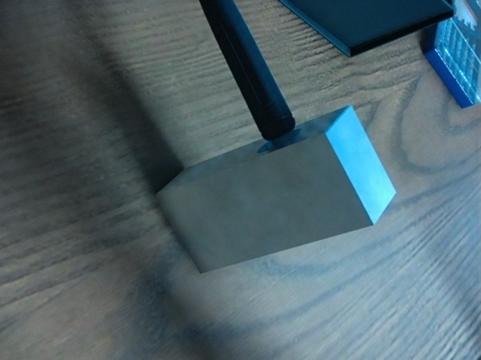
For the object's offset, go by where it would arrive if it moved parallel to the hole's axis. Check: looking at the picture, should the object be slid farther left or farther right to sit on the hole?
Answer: Farther left
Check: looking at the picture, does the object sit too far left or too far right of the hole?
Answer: Too far right
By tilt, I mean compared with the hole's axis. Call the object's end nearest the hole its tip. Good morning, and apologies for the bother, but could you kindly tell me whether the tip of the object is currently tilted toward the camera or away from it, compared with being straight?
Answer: Toward
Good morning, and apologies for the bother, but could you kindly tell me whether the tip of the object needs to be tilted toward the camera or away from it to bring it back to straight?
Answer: Away
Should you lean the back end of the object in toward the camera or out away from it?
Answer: toward
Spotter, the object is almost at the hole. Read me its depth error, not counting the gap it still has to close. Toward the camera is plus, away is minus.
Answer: +5.6 mm
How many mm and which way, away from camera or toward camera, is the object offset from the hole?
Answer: 5.6 mm toward the camera.
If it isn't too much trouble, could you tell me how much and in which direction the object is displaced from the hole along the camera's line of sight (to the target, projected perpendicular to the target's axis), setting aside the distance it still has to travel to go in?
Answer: 5.6 mm toward the camera
